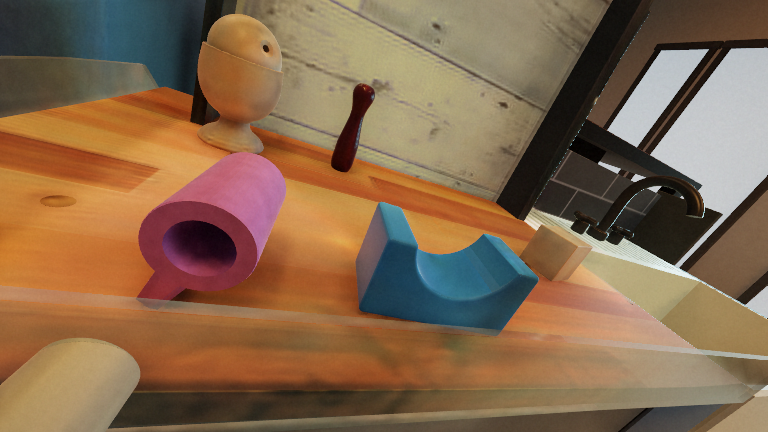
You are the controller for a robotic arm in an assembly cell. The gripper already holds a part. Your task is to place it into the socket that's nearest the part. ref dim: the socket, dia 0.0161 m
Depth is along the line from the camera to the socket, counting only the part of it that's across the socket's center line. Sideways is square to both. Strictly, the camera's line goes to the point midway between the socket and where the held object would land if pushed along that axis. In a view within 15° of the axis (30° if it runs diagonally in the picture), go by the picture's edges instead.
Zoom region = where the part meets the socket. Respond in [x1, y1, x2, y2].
[0, 92, 340, 432]
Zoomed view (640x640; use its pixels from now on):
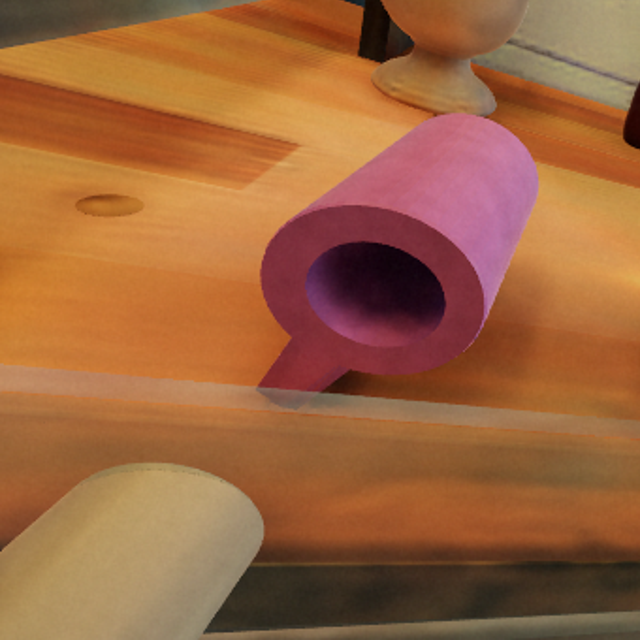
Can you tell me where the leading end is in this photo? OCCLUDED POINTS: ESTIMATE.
[172, 521]
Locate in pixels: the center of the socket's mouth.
[377, 297]
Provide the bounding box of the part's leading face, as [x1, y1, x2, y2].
[69, 458, 267, 576]
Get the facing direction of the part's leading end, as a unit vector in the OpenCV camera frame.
[-0.15, -0.39, 0.91]
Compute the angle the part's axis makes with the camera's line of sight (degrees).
57°
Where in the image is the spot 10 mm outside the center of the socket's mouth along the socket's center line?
[338, 346]
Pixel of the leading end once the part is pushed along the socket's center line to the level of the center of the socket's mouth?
[315, 349]
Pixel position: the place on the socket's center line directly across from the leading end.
[257, 451]
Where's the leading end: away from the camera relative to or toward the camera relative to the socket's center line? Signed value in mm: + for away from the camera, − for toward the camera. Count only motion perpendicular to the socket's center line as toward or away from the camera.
12.0
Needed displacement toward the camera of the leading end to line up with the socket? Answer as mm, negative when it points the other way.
12.0
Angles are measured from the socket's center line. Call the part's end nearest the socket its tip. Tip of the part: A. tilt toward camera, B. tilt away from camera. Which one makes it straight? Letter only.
A
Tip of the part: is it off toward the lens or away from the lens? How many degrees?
Away from the lens, 3°
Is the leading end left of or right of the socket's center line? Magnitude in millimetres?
left, 1.8 mm
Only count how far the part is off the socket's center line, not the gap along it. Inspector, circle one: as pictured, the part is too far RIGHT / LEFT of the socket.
Left
